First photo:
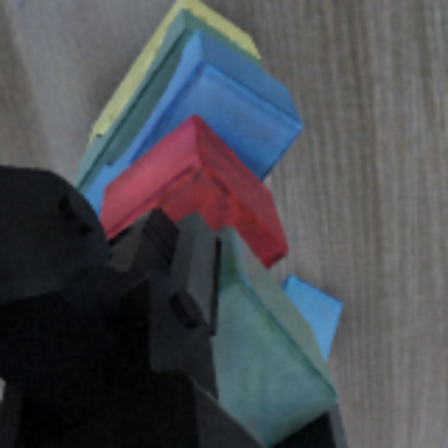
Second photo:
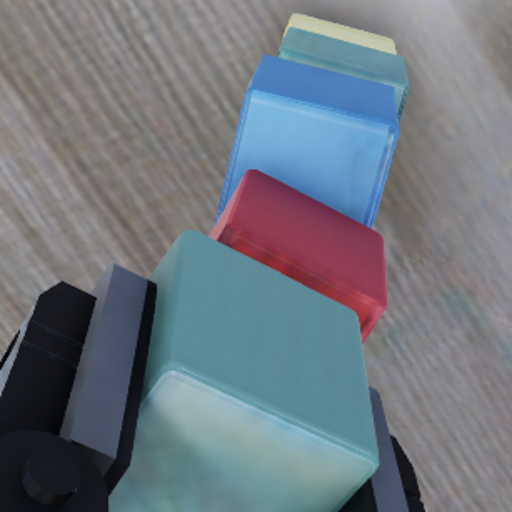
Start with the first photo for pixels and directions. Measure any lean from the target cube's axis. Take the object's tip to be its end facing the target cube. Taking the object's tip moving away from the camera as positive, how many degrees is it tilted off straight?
11°

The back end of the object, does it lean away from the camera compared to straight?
No

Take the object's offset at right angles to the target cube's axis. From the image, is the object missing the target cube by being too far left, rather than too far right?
No

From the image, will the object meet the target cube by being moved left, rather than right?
Yes

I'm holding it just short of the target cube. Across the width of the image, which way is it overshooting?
To the right.

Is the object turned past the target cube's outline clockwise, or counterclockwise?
clockwise

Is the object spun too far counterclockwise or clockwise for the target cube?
Clockwise

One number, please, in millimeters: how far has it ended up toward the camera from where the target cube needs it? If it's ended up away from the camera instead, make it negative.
-8.3 mm

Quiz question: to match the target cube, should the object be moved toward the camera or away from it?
Toward it
